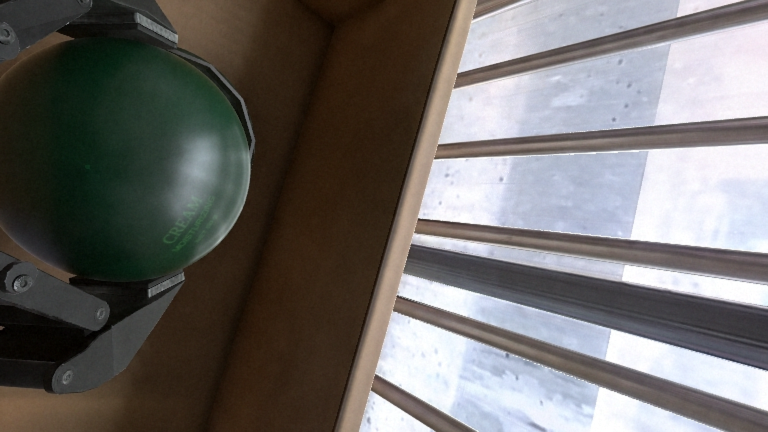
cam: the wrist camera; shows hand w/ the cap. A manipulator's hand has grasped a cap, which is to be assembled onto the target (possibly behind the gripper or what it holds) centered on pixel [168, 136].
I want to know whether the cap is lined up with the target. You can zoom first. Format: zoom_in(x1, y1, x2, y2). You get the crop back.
zoom_in(0, 0, 410, 410)
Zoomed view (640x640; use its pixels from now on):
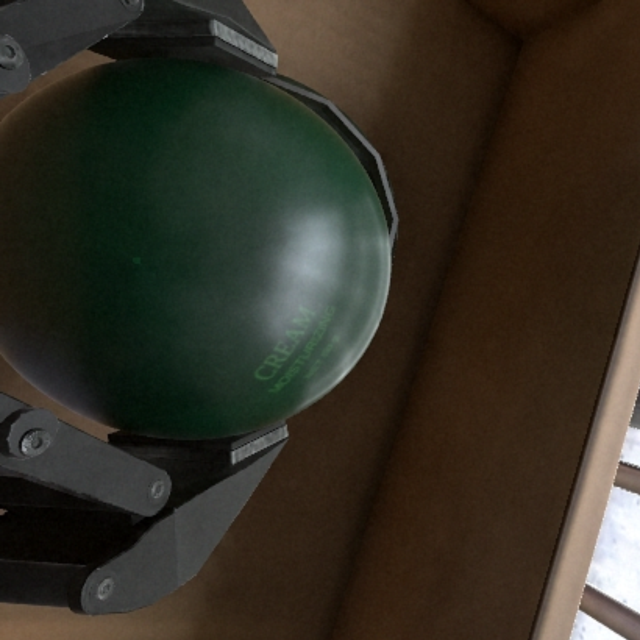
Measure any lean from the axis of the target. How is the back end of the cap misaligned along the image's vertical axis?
Tilted down
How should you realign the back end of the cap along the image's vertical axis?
Tilt it up
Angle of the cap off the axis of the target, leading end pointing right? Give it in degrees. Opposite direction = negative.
24
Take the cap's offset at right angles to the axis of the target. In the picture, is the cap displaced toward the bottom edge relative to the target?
Yes
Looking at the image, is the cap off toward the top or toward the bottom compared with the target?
It's off toward the bottom of the image.
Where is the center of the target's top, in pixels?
(263, 213)
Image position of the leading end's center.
(199, 255)
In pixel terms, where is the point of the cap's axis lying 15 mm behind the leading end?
(170, 257)
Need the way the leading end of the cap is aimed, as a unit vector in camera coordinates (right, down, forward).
[-0.23, -0.14, 0.96]
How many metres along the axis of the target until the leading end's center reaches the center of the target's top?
Unclear from nearly end-on: probably 0.0250 to 0.0450 m. A look from the side would settle it.
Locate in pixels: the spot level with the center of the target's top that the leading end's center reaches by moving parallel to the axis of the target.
(183, 258)
